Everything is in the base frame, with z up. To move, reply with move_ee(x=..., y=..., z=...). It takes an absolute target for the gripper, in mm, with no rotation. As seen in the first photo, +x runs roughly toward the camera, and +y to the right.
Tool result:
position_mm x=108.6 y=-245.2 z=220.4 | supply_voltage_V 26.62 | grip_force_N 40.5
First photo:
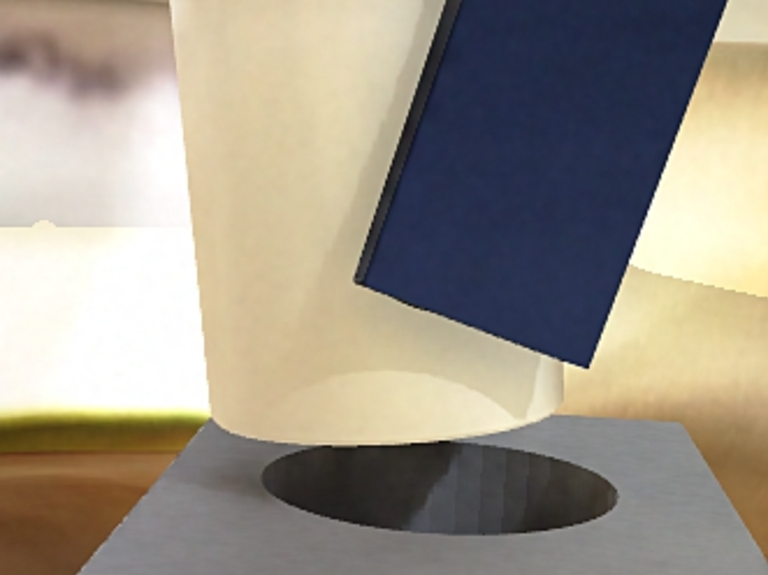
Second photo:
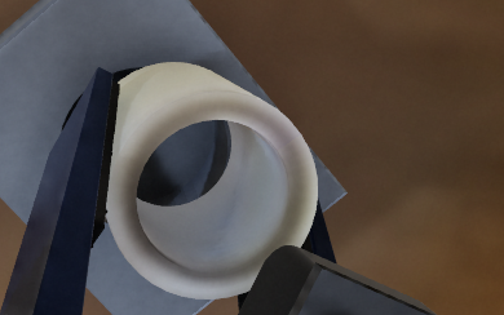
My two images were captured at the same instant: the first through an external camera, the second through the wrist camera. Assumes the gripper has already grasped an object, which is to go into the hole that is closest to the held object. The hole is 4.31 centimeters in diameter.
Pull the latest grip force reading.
40.5 N

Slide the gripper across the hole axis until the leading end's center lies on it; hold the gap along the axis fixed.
move_ee(x=110.4, y=-238.5, z=220.4)
